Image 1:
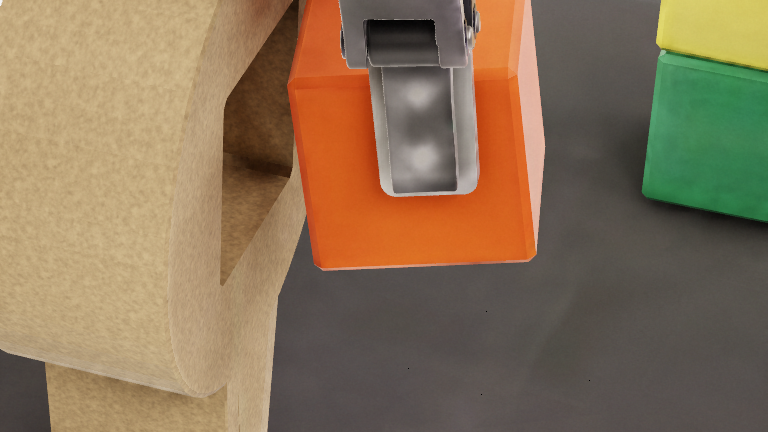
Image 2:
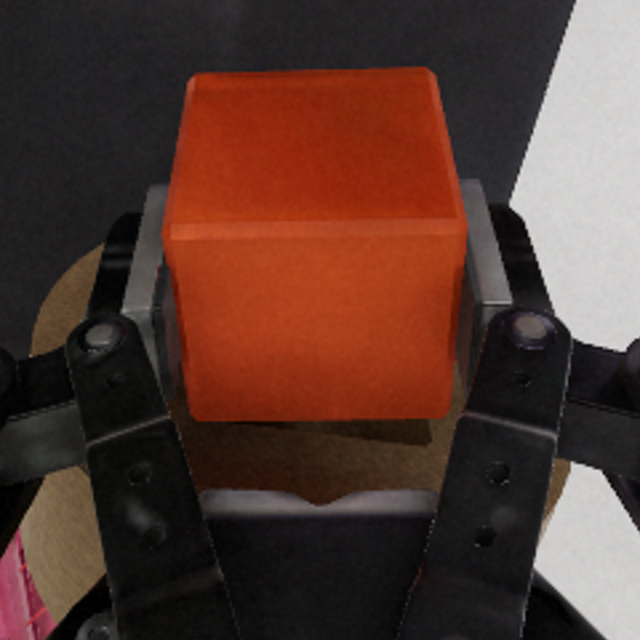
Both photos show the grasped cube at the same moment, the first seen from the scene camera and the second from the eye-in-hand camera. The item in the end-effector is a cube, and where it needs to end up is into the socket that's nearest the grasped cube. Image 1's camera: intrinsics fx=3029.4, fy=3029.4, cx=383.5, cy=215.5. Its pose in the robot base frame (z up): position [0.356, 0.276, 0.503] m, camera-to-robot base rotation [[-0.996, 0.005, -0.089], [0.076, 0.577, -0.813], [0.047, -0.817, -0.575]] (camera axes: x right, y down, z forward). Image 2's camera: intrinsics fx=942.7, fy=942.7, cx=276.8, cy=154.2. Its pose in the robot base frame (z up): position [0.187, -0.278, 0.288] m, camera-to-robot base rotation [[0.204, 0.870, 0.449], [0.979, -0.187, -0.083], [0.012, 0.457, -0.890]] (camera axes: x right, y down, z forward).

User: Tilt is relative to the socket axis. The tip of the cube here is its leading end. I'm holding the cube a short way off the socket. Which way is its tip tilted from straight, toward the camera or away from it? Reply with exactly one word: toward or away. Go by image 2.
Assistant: away
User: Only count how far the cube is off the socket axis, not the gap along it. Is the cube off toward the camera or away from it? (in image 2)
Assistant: toward
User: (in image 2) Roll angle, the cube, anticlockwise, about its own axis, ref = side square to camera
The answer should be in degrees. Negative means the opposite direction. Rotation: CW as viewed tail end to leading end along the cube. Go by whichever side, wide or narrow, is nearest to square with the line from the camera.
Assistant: 0
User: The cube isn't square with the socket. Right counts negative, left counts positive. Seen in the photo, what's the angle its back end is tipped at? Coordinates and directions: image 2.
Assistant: 10°
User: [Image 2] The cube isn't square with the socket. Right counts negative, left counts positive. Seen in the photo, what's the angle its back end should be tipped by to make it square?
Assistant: -10°
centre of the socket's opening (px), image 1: (259, 140)
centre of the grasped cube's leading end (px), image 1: (312, 122)
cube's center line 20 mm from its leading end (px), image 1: (400, 118)
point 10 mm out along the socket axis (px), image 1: (301, 149)
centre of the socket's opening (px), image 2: (307, 351)
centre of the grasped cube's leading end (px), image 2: (317, 328)
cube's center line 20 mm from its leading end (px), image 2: (315, 259)
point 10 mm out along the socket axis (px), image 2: (315, 315)
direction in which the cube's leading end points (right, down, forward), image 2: [0.04, 0.80, 0.60]
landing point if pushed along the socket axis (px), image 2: (306, 373)
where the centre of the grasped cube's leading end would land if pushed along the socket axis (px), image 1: (261, 111)
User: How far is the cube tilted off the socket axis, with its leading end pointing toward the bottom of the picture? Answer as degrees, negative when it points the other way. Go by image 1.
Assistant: +15
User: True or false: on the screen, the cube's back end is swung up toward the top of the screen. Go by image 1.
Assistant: True
